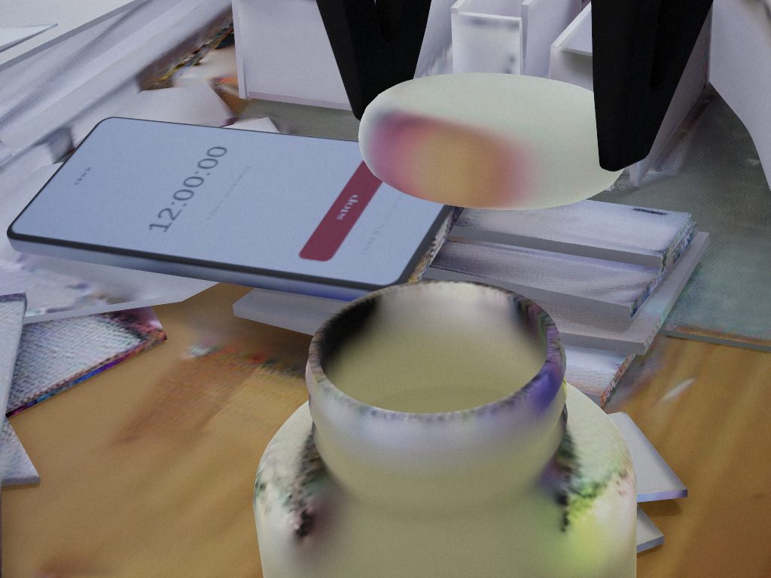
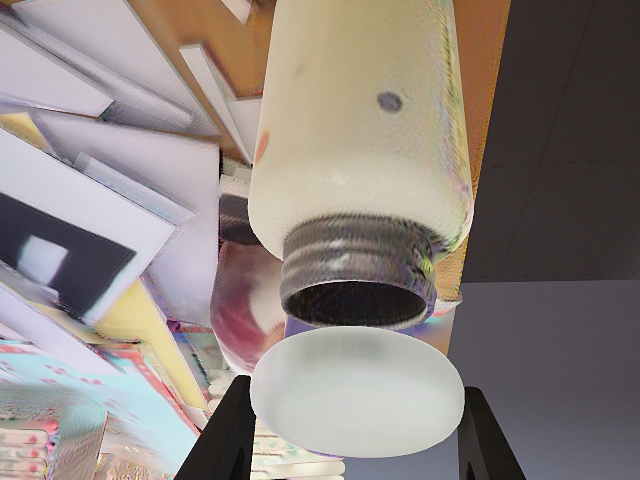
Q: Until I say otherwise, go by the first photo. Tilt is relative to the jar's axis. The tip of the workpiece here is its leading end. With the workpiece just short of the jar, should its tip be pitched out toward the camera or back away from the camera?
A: Back away from the camera

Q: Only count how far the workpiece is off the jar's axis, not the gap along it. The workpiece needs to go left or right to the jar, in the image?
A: Left

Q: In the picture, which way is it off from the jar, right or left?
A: right

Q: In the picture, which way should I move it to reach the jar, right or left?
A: left

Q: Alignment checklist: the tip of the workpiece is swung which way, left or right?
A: left

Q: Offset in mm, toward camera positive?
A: -19.7 mm

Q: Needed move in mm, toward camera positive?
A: 19.7 mm

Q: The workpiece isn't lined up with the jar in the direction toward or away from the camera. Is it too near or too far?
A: Too far
